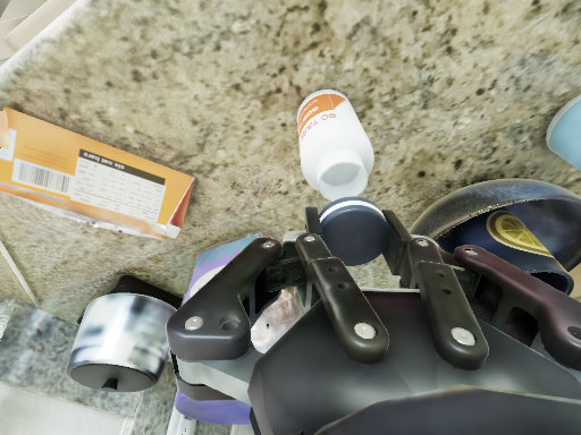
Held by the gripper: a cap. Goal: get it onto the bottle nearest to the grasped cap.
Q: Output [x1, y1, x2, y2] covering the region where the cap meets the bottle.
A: [290, 130, 430, 270]
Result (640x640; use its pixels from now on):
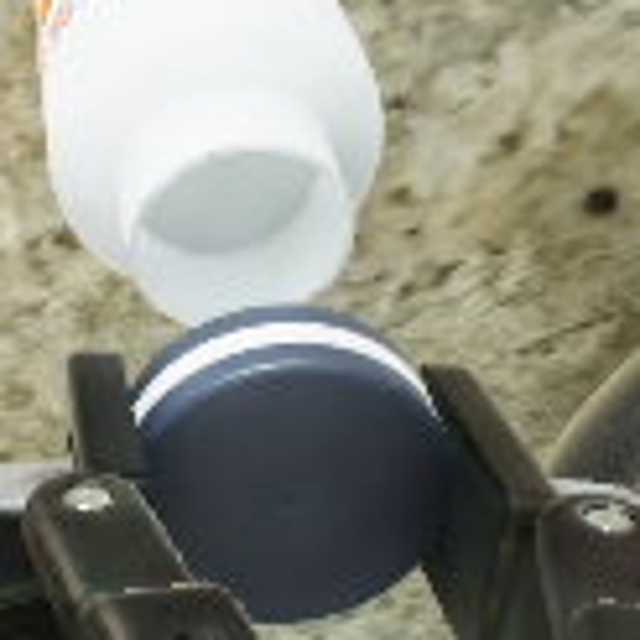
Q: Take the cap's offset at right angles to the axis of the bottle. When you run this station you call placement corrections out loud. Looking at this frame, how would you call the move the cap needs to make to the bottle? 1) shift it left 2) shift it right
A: 2
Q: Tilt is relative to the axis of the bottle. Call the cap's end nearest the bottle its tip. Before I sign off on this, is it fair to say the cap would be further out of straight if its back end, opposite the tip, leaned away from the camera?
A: No
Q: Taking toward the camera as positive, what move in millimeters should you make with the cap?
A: 10.2 mm
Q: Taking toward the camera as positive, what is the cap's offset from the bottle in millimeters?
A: -10.2 mm
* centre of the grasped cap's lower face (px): x=270, y=437
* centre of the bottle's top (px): x=240, y=241
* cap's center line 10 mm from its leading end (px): x=282, y=483
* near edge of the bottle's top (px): x=215, y=148
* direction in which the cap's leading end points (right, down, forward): [0.03, -0.54, 0.84]
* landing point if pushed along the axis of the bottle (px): x=234, y=302
